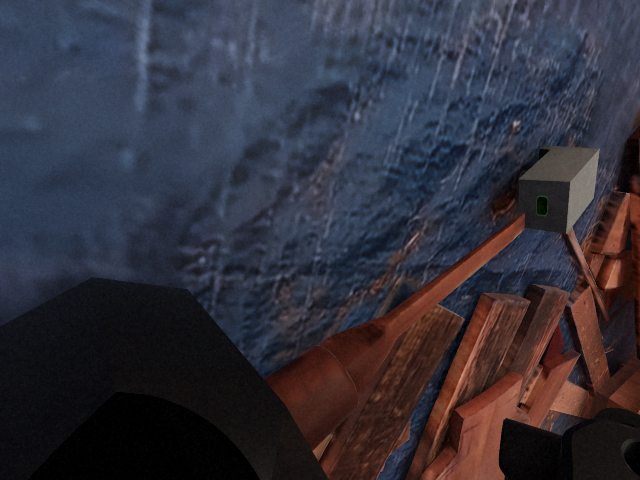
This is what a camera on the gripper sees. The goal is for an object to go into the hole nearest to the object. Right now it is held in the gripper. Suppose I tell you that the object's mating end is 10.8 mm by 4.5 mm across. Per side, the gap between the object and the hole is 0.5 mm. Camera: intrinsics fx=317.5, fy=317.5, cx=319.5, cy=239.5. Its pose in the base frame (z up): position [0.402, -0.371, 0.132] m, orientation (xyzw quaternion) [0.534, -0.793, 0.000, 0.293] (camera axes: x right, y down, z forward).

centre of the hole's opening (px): x=542, y=205
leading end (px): x=524, y=221
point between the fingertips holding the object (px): x=164, y=451
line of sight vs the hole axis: 31.6°
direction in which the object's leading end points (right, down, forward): [0.81, -0.46, 0.36]
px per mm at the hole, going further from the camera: 1.6
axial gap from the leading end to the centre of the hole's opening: 26 mm
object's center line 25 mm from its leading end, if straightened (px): x=503, y=243
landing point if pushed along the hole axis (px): x=542, y=200
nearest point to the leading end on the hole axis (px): x=523, y=226

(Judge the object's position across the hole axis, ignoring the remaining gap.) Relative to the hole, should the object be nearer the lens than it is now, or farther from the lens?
Farther

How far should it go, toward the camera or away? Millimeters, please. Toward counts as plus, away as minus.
-3 mm

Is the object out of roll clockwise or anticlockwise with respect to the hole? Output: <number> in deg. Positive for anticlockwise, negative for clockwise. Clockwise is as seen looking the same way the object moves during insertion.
-1.4

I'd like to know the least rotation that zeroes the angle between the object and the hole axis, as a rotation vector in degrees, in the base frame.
[8, 0, -1]

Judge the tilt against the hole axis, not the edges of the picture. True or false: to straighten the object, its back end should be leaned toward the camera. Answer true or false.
true

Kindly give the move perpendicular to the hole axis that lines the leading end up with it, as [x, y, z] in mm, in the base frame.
[-3.5, 0.1, -0.3]

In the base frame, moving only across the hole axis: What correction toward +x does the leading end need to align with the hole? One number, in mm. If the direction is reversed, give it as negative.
-4

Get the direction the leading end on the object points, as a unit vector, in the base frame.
[0.02, -1.00, -0.07]

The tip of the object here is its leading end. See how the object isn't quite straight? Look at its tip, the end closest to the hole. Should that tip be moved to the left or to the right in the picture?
Left
